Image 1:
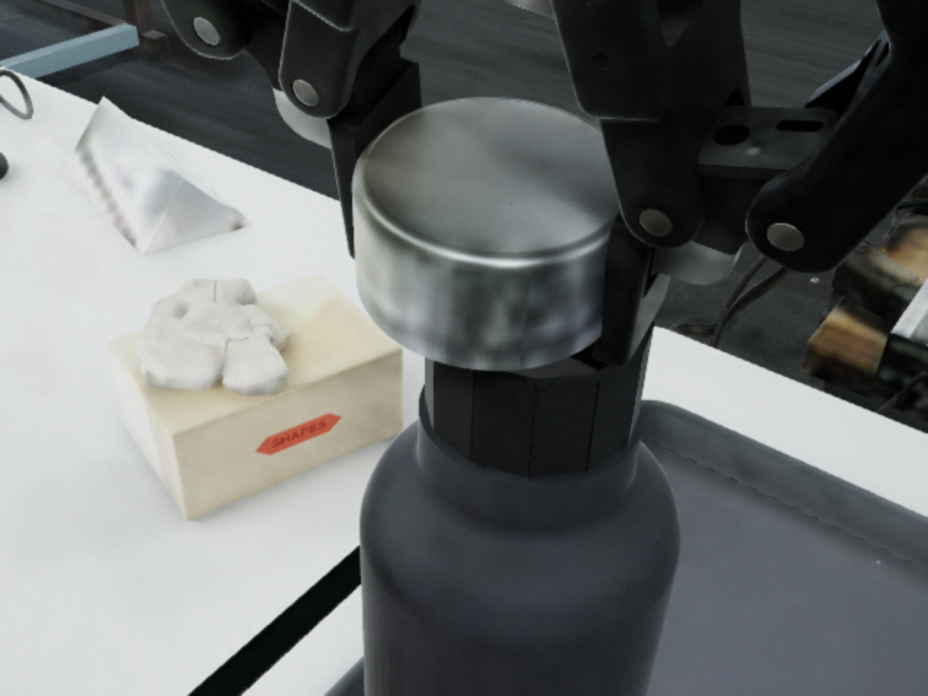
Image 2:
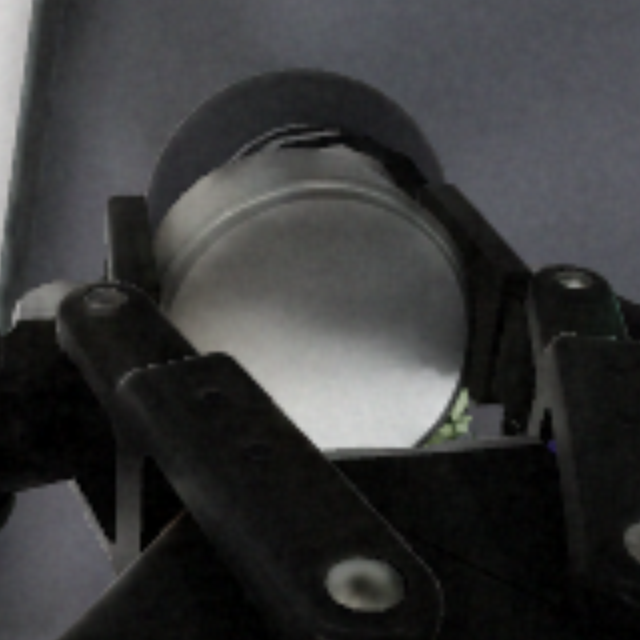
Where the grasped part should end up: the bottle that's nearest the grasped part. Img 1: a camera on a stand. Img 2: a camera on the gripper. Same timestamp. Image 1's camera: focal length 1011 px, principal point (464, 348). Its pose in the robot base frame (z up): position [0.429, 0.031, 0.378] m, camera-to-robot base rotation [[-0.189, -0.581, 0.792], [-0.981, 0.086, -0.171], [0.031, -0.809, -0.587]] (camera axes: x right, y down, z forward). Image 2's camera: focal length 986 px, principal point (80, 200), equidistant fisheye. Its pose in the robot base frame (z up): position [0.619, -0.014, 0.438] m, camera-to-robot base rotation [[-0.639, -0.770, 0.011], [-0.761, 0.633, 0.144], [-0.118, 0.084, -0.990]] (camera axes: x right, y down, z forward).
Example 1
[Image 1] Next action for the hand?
Swing the grasped part's back end 9 deg away from the viewer, pivoting on its leading end. Move the grasped part 10.0 mm to the right and 1.1 mm away from the viewer. Then guide it straight on.
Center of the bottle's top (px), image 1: (539, 315)
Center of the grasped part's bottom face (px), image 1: (489, 275)
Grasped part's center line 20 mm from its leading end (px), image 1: (496, 188)
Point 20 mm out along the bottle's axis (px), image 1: (548, 223)
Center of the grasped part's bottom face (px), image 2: (289, 297)
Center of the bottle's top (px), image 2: (334, 259)
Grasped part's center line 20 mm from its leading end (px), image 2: (312, 340)
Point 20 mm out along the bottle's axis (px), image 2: (352, 278)
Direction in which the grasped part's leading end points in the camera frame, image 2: [0.03, -0.22, 0.97]
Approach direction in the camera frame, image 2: [0.12, -0.08, 0.99]
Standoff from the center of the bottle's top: 8.8 mm
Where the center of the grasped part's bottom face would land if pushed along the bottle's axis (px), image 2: (284, 288)
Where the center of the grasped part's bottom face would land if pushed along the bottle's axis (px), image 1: (487, 314)

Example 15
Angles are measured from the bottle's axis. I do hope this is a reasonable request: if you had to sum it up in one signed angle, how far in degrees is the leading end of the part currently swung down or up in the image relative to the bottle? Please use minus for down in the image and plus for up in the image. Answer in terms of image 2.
+8°

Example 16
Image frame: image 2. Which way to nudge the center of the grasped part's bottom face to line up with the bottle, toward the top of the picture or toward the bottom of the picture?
Up

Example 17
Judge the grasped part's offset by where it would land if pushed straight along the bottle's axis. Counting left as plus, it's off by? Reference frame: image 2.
8.7 mm

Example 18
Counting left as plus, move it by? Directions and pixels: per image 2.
-8.7 mm
